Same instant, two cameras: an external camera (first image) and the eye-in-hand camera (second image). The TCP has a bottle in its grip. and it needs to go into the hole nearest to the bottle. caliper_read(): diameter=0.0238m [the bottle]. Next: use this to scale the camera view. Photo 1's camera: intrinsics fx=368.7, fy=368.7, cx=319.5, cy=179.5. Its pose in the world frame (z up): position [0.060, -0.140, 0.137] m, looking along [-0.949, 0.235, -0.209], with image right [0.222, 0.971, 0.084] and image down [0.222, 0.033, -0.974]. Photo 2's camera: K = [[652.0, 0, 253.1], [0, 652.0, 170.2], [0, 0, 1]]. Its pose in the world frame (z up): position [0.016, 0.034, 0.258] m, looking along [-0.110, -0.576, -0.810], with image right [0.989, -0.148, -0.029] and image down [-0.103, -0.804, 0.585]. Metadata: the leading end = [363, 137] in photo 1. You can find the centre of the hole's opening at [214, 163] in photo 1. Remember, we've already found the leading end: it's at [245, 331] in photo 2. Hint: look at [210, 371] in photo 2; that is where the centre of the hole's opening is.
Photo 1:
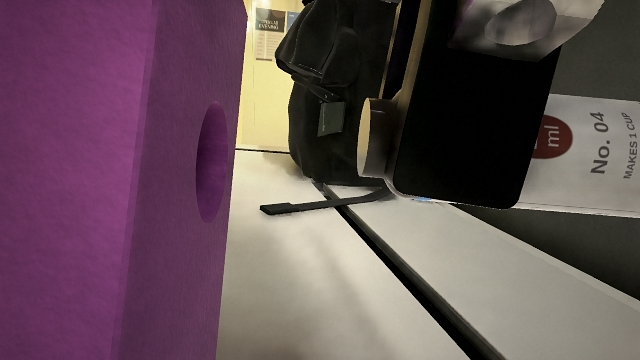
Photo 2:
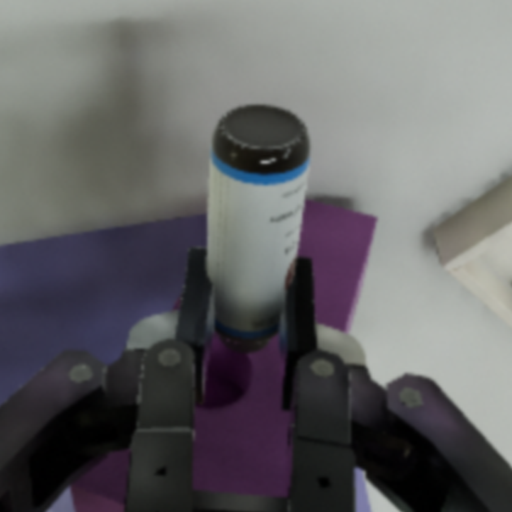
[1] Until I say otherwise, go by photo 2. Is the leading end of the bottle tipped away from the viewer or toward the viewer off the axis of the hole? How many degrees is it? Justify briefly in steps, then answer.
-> Leading end at [245, 331]
50 mm back along its center line: [256, 198]
If it were straight, that would be at [254, 198]
The difference has a component of 0.3 px away from the viewer
At about 2.48 px/mm, that's 0.3 / 2.48 = 0.1 mm
Its rear end leans asin(0.1 / 50) = 0° that way
Answer: 0°
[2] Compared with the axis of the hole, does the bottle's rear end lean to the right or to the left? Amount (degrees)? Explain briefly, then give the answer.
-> Leading end at [245, 331]
50 mm back along its center line: [256, 198]
If it were straight, that would be at [254, 198]
The difference has a component of 2.0 px to the right
At about 3.99 px/mm, that's 2.0 / 3.99 = 0.5 mm
Its rear end leans asin(0.5 / 50) = 1° that way, so its leading end points to the left
Answer: 1° right
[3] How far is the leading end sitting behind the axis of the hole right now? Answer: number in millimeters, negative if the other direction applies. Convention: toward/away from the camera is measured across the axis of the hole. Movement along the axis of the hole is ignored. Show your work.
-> Photo 2: leading end at [245, 331], hole at [210, 371]
Photo 1: leading end at [363, 137], hole at [214, 163]
Let g be the gap along the axis, d the offset away from photo 2's camera, and s the offset to the right in photo 2
s ≈ 10.1 mm
In photo 2 it looks 11.4 mm out along the axis: 0.6 g + 0.8 d - 0.03 s = 11.4
In photo 1 it looks 28.9 mm out along the axis: 0.97 g + 0.05 d - 0.24 s = 28.9
Solving: g = 32.8 mm, d = -10.0 mm
Answer: -10.0
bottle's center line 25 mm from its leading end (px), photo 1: [482, 147]
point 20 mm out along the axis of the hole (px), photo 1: [299, 169]
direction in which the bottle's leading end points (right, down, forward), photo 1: [-1.00, -0.08, -0.03]
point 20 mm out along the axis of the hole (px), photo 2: [211, 332]
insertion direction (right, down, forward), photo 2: [-0.05, 0.81, 0.59]
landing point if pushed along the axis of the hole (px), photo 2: [240, 398]
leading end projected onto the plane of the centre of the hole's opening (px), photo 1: [202, 124]
